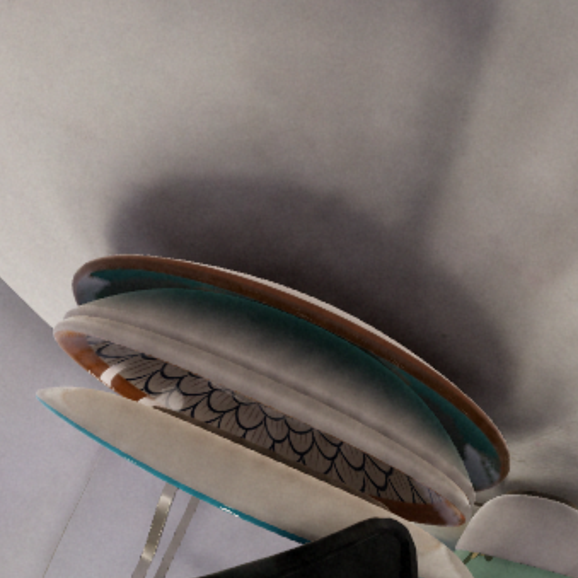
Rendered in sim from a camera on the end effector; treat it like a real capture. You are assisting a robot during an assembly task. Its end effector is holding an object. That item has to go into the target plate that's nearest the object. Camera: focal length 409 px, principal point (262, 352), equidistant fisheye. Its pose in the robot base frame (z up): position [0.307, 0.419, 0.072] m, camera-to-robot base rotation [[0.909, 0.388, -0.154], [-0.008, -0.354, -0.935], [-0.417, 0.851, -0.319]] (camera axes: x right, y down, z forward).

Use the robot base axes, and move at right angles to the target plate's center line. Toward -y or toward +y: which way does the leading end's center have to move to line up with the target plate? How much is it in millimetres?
Hard to tell from this view: probably between 20 mm -y and 5 mm +y. A closer look or another angle would help.
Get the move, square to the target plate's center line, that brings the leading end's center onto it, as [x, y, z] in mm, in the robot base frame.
[-10.2, -0.6, 0.0]
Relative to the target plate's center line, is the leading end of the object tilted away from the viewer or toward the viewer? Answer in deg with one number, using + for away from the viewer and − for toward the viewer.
0
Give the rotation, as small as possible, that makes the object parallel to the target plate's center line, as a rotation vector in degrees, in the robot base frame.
[0, -1, 0]
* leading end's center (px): (268, 464)
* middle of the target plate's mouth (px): (251, 447)
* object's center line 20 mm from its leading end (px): (250, 503)
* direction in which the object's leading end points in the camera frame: [0.41, -0.86, 0.32]
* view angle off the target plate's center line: 84°
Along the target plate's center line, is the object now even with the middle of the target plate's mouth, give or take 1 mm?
no
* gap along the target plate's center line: 4 mm
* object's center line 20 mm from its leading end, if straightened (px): (249, 503)
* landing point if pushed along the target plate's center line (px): (271, 456)
